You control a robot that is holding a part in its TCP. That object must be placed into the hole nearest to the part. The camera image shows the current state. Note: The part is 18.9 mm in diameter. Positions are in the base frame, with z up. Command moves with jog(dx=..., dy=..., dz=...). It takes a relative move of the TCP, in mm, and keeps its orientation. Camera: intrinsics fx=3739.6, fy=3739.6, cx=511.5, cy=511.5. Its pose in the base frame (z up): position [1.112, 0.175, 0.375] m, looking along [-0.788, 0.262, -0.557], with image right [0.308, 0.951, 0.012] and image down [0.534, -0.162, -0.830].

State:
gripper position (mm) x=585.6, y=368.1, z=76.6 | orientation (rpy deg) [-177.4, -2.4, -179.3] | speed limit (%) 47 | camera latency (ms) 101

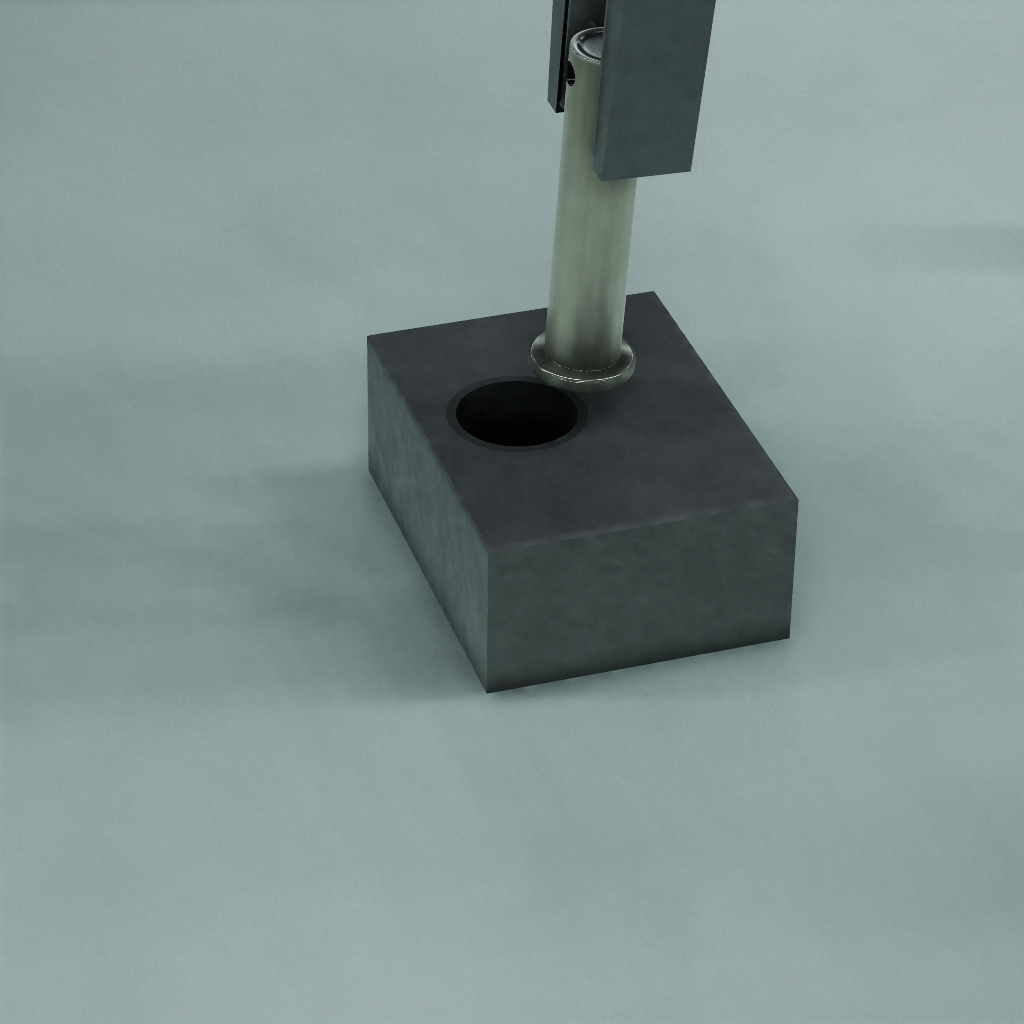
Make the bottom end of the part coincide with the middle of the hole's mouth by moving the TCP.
jog(dx=-0.4, dy=-11.6, dz=-8.3)
